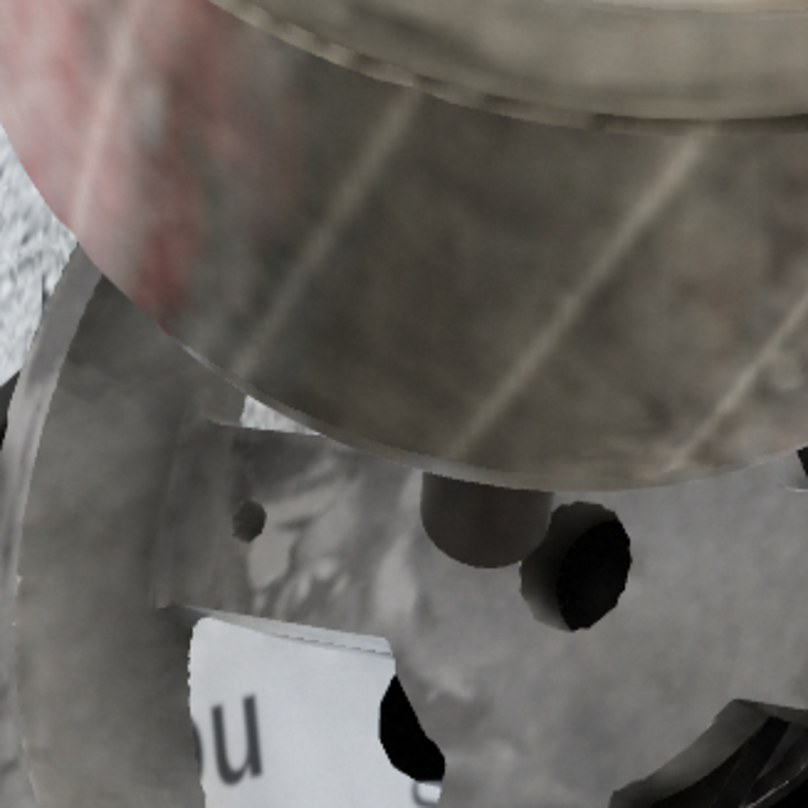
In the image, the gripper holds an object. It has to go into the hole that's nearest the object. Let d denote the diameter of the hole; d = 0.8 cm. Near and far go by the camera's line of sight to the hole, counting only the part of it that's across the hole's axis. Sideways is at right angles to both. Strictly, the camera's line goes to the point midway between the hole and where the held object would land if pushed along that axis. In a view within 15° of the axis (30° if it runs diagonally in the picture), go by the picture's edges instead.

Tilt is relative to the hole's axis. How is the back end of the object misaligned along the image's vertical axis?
Tilted up
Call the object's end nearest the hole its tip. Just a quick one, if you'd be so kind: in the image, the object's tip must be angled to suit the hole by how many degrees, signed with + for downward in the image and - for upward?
-28°
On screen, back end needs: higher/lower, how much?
Lower, 28°
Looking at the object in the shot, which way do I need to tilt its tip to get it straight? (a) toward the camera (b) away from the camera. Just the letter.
a
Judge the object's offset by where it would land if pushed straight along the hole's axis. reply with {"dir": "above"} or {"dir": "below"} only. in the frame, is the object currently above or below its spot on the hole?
{"dir": "above"}
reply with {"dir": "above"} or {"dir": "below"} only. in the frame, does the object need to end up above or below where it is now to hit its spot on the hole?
{"dir": "below"}
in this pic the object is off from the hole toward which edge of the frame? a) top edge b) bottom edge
a
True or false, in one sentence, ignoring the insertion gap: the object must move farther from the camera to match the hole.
False, it must not move farther from the camera.
